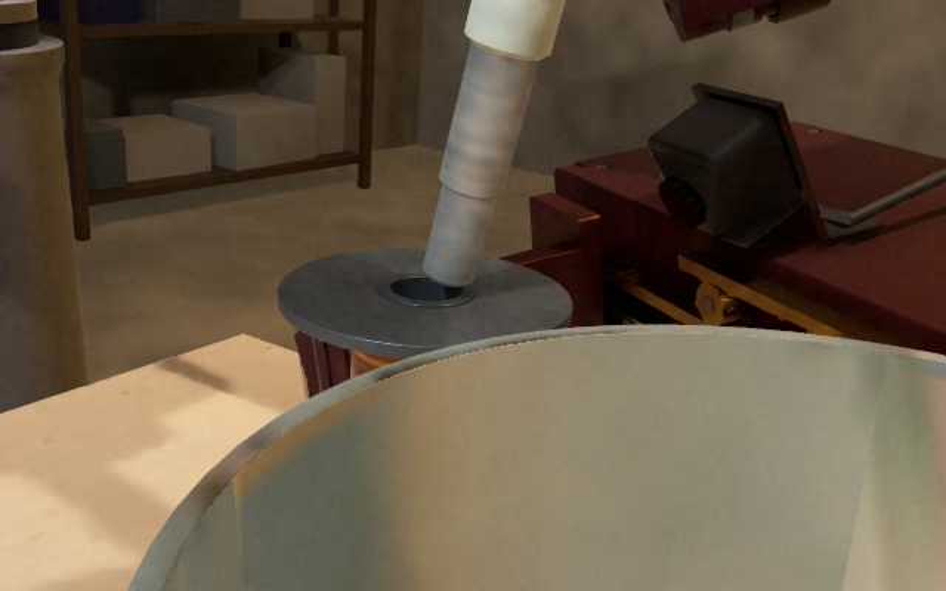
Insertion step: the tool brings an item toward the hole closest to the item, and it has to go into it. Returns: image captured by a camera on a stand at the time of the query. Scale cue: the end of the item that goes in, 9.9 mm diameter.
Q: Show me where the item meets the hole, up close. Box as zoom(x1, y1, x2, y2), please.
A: zoom(320, 130, 550, 360)
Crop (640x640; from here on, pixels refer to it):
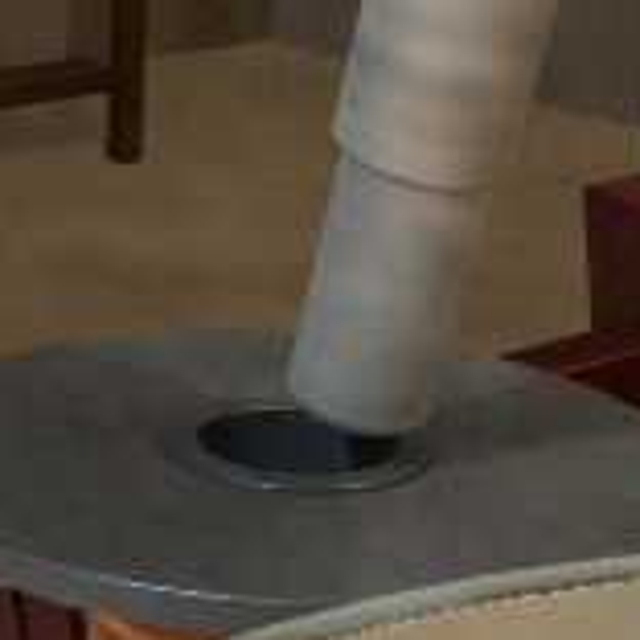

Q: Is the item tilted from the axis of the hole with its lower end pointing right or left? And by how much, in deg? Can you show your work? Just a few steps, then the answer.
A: Lower end at (355, 406)
20 mm back along its center line: (425, 134)
If it were straight, that would be at (373, 115)
The difference has a component of 52.2 px right
At about 15.45 px/mm, that's 52.2 / 15.45 = 3.4 mm
Its top leans asin(3.4 / 20) = 10° that way, so its lower end points left
Answer: left, 10°

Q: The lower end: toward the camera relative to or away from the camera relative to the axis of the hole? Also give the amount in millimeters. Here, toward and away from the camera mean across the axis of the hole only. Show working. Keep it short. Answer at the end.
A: Lower end at (355, 406), hole at (298, 440)
Gap along the axis ≈ 2.9 mm
Pushed straight in, it lands at (353, 447)
Its miss has a component of 4.2 px toward the camera
Scale that way ≈ 4.78 px/mm
Offset = 4.2 / 4.78 = 0.9 mm
Answer: toward, 0.9 mm

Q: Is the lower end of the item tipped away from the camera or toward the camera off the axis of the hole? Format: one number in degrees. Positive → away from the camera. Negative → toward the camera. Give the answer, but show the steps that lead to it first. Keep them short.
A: If it were straight, the item would be seen about 72° from end-on
It's seen about 65° from end-on
Its top leans 72 - 65 = 7° toward the camera, so its lower end points away from the camera
Answer: 7

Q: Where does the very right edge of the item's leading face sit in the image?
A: (427, 422)

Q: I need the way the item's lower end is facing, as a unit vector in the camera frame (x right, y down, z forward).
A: [-0.24, 0.87, 0.44]
